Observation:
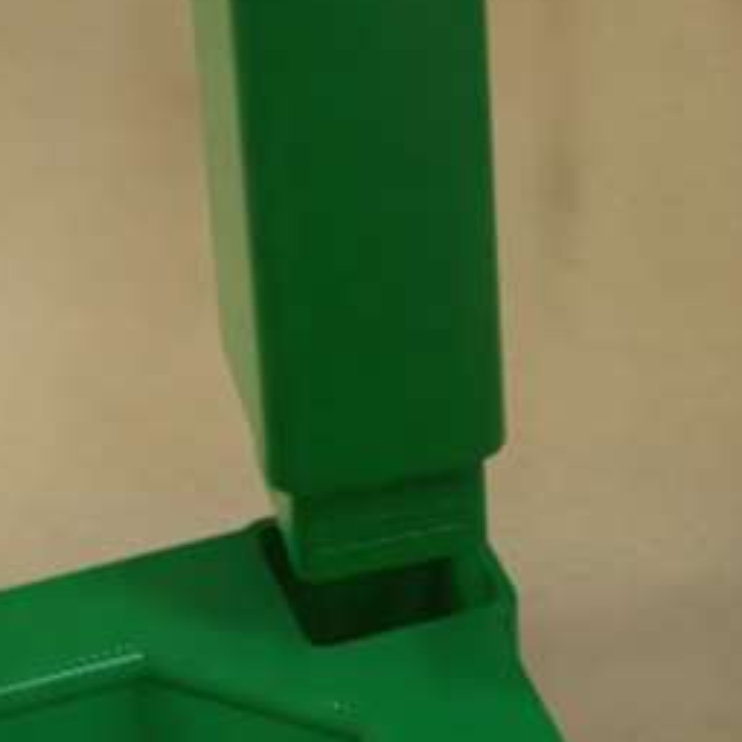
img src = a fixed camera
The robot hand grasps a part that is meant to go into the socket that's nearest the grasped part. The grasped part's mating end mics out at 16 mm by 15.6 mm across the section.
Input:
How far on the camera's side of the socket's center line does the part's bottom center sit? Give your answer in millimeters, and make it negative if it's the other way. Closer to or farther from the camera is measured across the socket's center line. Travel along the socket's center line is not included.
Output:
2.9
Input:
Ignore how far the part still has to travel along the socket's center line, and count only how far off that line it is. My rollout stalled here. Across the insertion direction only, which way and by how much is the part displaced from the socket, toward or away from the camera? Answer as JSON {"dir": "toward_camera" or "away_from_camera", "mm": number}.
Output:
{"dir": "toward_camera", "mm": 2.9}
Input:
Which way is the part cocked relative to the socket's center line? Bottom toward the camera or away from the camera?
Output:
away
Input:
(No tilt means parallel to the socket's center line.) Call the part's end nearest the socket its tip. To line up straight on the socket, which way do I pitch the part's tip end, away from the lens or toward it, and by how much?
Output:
Toward the lens, 4°
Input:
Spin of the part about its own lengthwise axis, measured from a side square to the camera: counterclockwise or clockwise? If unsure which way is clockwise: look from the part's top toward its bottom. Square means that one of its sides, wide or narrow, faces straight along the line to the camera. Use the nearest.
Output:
counterclockwise
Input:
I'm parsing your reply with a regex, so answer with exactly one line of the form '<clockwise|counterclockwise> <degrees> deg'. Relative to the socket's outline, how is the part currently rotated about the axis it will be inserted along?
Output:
clockwise 5 deg
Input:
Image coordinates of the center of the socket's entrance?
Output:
(376, 565)
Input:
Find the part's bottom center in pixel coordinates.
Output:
(372, 503)
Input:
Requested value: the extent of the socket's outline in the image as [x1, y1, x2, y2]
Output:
[251, 483, 503, 650]
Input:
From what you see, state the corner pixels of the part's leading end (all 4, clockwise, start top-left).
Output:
(255, 458), (444, 420), (492, 548), (299, 587)
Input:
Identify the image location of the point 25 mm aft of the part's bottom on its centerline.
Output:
(357, 265)
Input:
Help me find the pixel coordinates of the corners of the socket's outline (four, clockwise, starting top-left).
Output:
(251, 530), (439, 483), (503, 600), (311, 650)
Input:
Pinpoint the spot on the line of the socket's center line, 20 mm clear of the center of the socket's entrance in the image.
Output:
(361, 370)
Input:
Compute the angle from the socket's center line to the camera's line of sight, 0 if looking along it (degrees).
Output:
50
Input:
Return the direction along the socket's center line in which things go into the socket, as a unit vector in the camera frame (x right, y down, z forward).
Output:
[0.10, 0.76, 0.64]
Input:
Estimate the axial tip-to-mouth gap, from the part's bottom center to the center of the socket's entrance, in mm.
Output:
8.8
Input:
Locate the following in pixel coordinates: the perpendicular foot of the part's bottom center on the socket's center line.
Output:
(370, 480)
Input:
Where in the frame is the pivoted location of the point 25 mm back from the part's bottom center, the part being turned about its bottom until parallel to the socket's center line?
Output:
(354, 251)
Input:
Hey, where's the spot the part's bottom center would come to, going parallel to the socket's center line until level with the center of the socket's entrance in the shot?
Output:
(379, 588)
